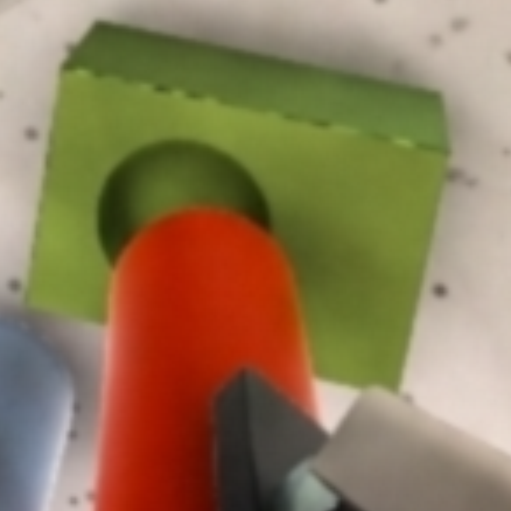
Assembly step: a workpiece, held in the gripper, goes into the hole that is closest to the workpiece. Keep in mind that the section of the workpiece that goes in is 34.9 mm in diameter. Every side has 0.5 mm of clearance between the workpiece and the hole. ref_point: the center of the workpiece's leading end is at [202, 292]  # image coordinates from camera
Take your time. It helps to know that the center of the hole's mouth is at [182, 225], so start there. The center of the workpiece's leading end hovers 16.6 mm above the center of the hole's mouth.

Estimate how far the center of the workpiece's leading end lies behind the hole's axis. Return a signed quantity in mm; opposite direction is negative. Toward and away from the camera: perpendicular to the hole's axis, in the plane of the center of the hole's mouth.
3.0
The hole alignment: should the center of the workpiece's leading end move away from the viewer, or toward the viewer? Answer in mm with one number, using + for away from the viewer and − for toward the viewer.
-3.0
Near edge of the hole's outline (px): [207, 144]
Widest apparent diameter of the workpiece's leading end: 182 px
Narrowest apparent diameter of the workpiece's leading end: 171 px
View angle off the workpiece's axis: 27°
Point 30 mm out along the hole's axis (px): [156, 300]
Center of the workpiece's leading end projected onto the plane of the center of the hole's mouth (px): [213, 251]
